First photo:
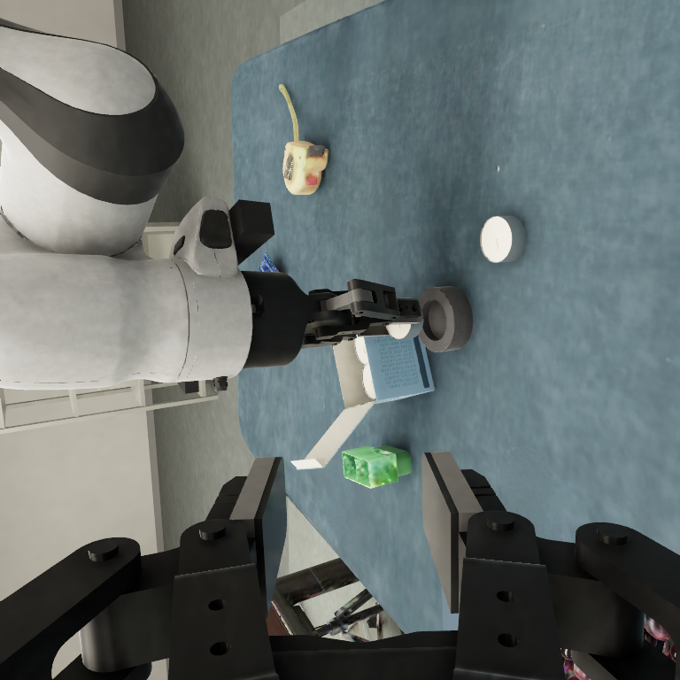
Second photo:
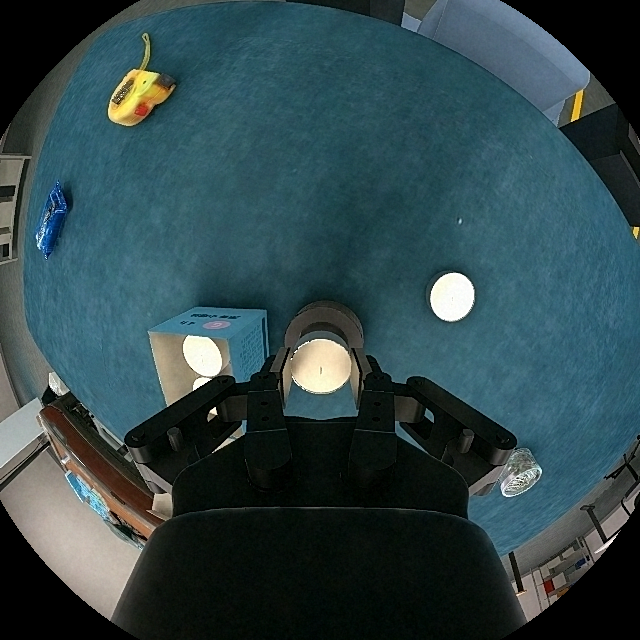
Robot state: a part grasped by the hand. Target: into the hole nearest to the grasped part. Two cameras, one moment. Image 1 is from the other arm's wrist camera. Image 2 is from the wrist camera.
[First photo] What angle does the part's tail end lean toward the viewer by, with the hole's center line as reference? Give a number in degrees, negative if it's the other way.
+8
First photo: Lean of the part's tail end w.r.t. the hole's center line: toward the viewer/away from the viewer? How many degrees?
toward, 8°
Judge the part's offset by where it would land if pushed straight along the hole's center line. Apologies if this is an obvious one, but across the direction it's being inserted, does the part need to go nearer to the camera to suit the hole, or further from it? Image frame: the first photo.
further
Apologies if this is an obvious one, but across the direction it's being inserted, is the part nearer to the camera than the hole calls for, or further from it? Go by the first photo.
nearer
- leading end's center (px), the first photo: [409, 317]
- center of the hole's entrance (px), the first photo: [433, 320]
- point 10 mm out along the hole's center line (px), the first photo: [424, 321]
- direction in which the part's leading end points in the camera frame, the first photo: [0.81, -0.07, 0.58]
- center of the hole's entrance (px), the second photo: [322, 346]
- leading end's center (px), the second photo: [321, 357]
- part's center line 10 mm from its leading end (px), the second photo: [321, 364]
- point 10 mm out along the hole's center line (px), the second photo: [320, 351]
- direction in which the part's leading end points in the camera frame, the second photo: [0.00, -0.30, 0.95]
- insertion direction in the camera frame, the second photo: [0.15, -0.30, 0.94]
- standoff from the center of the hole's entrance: 27.7 mm
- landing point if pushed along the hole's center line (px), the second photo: [326, 341]
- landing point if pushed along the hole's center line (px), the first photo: [433, 315]
